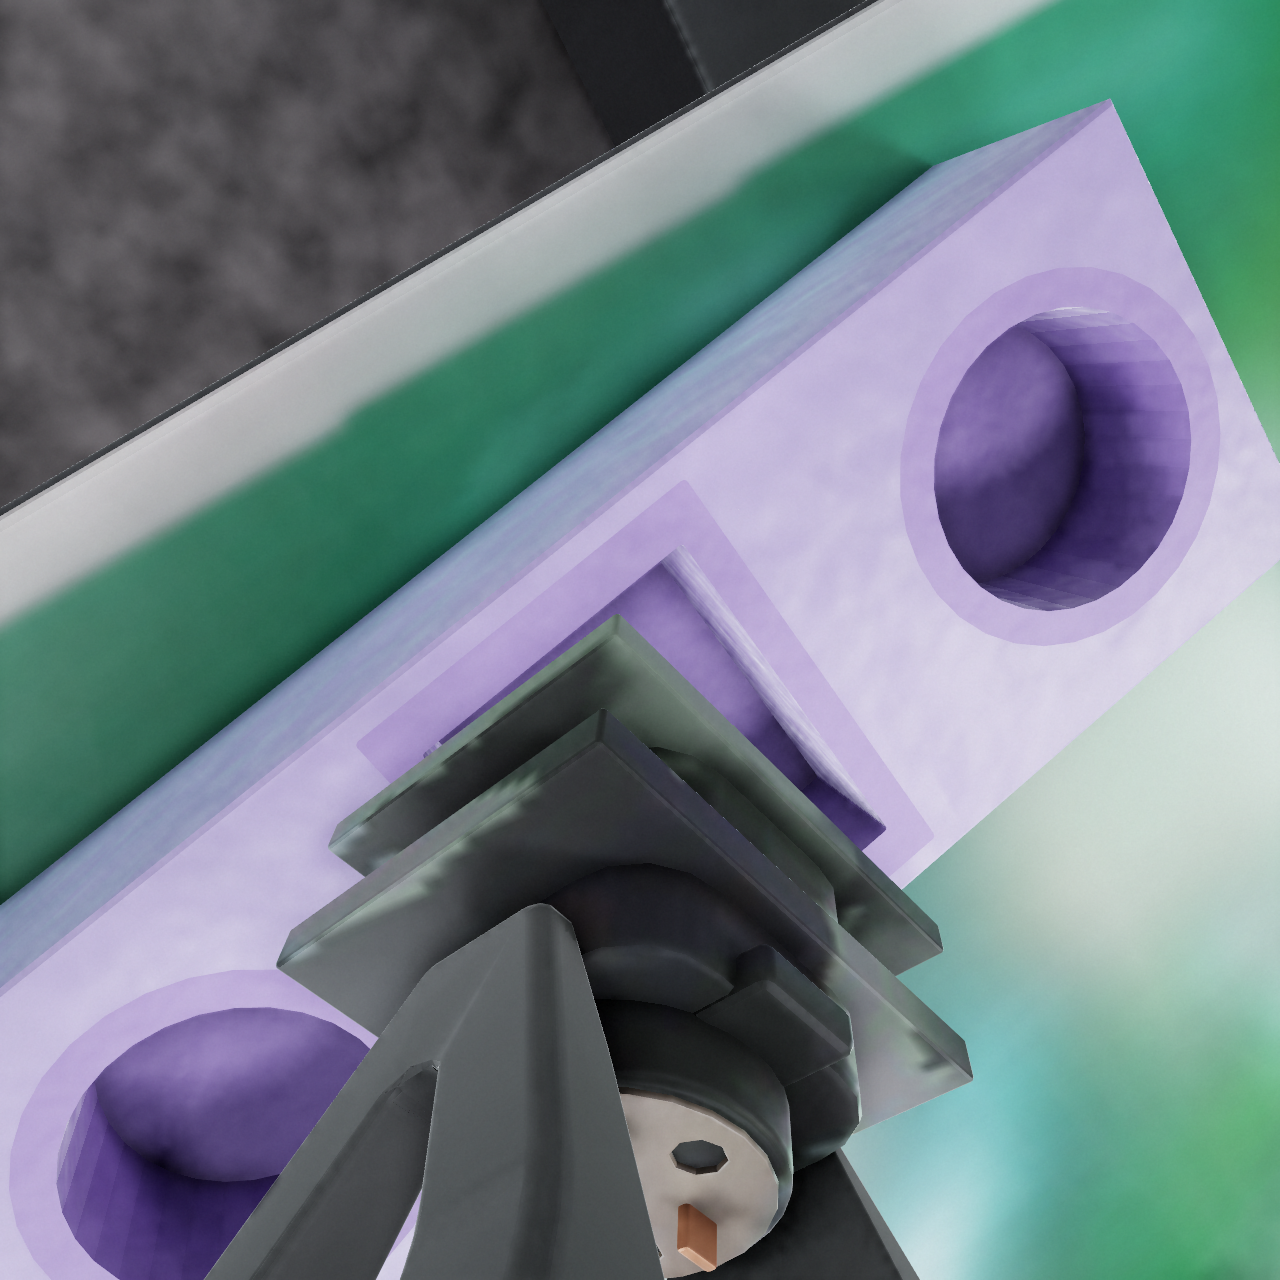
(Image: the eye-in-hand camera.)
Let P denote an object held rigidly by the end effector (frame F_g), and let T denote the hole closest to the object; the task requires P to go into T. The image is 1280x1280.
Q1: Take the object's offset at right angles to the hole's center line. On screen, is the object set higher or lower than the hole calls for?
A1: higher
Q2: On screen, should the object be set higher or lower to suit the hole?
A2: lower
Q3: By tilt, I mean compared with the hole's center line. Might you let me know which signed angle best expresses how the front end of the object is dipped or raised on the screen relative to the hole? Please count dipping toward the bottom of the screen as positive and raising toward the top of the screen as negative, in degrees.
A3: -19.4°
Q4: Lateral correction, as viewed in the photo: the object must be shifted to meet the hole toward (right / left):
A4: Right
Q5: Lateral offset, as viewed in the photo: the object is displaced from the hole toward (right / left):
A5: Left
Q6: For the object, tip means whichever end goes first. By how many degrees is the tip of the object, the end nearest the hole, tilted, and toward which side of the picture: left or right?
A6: 18.7° to the right
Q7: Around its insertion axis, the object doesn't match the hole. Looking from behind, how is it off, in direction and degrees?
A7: Counter-clockwise by 7.6°
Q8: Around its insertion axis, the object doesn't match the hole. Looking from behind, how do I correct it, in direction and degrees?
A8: Clockwise by 7.6°
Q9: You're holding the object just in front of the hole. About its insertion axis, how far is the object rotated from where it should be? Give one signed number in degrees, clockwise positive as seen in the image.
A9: -7.6°
